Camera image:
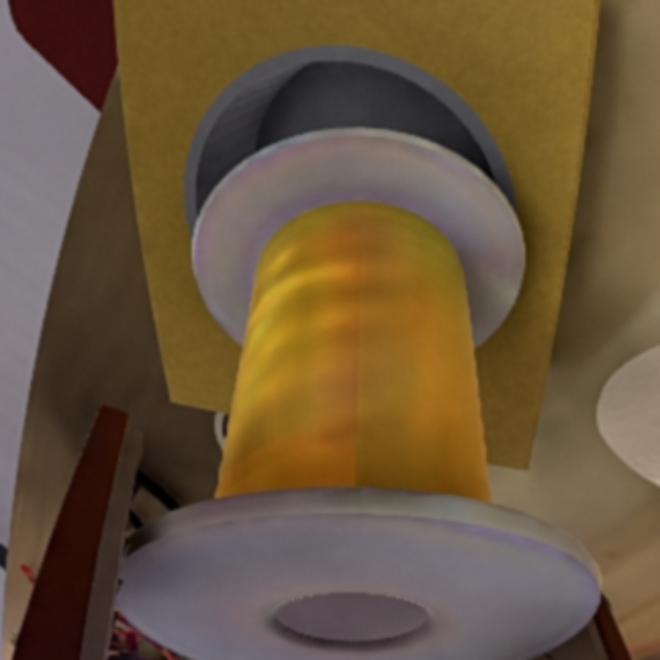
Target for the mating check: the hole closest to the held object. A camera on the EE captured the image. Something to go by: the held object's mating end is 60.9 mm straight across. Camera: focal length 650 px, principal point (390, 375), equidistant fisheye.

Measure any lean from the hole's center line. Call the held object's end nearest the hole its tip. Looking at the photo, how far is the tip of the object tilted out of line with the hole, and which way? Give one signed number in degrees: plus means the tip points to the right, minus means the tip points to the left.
-15°
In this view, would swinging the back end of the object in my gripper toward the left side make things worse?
No
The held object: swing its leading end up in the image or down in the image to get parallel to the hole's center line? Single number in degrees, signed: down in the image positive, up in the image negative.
15
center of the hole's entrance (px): (337, 220)
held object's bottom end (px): (357, 270)
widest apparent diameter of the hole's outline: 319 px
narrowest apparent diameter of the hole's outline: 282 px
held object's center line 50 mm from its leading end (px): (347, 516)
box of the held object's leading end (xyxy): [194, 124, 523, 375]
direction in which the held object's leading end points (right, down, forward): [-0.01, -0.76, 0.65]
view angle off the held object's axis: 41 deg
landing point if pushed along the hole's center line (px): (380, 239)
